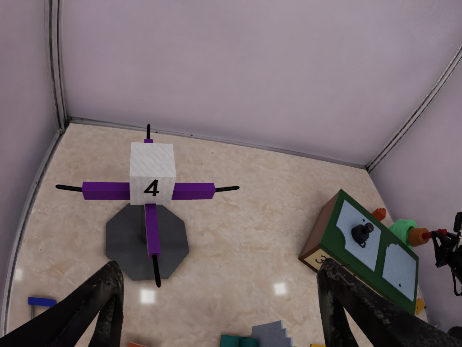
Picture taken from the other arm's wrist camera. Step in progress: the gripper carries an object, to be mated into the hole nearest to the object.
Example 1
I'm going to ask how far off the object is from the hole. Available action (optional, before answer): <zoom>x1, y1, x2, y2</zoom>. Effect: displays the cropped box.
<zoom>362, 170, 462, 270</zoom>
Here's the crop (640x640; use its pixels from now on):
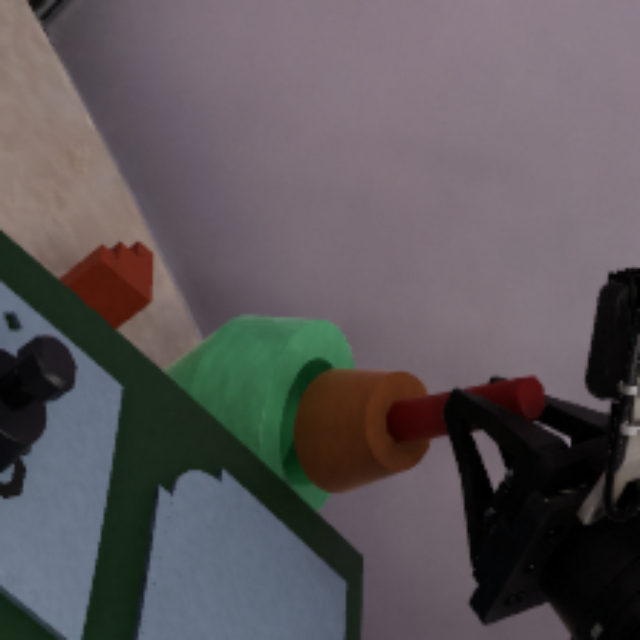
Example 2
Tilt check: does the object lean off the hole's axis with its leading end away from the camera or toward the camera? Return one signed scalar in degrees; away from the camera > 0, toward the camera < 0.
24
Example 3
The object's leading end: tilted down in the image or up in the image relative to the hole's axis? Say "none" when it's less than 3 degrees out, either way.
down
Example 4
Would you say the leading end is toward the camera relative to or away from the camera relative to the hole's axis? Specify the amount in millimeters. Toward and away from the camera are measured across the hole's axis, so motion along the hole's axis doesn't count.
Unclear from this view: somewhere between 18 mm toward and 4 mm toward. I'd look again from closer, or from another side.
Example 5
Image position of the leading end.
(339, 430)
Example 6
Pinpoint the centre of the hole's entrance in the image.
(311, 422)
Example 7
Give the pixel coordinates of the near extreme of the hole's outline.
(281, 418)
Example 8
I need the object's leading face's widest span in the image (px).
126
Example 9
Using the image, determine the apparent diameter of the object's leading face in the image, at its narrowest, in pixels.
90
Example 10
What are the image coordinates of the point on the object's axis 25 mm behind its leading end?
(368, 426)
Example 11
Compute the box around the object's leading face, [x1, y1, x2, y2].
[293, 368, 383, 493]
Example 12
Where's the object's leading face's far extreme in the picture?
(383, 431)
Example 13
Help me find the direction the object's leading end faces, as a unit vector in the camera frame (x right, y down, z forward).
[0.10, 0.31, 0.94]
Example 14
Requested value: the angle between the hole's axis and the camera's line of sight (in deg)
60
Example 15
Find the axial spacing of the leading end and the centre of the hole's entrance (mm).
23
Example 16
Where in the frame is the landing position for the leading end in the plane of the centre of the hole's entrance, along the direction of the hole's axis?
(305, 426)
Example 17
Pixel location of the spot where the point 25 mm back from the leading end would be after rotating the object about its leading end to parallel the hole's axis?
(379, 435)
